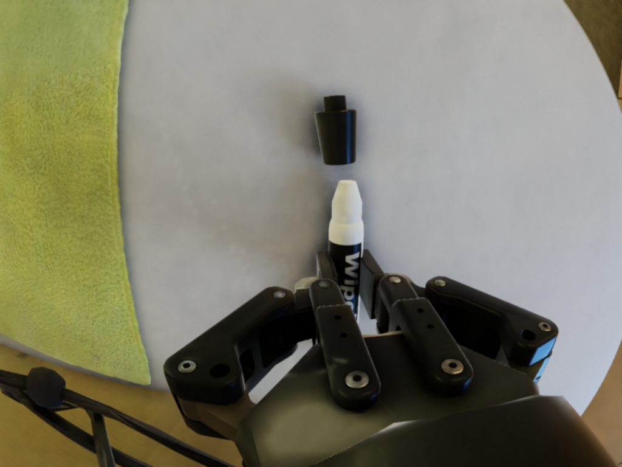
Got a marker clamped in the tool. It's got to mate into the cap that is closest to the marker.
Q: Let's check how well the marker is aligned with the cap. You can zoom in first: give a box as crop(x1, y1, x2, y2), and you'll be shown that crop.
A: crop(290, 130, 430, 270)
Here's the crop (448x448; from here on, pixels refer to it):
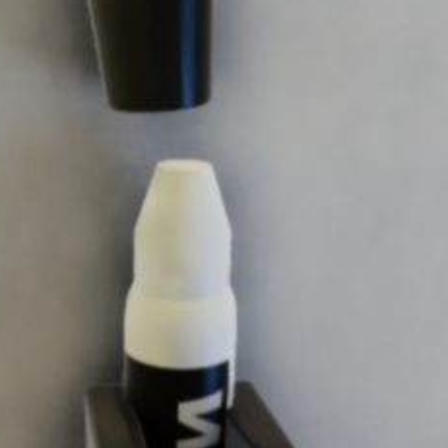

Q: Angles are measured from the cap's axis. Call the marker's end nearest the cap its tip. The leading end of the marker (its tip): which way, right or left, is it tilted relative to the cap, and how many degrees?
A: Right, 4.8°

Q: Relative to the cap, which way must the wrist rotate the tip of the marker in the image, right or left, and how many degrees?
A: Left, 4.8 degrees

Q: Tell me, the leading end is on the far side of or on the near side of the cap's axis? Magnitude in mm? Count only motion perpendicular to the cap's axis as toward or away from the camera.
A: 0.2 mm to the near side
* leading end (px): (184, 164)
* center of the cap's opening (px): (159, 99)
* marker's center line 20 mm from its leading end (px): (181, 294)
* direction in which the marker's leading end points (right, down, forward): [-0.01, -0.93, -0.36]
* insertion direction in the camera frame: [-0.10, -0.91, -0.39]
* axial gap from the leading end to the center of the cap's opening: 9.8 mm
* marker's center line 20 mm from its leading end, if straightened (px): (191, 292)
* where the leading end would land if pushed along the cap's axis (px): (180, 98)
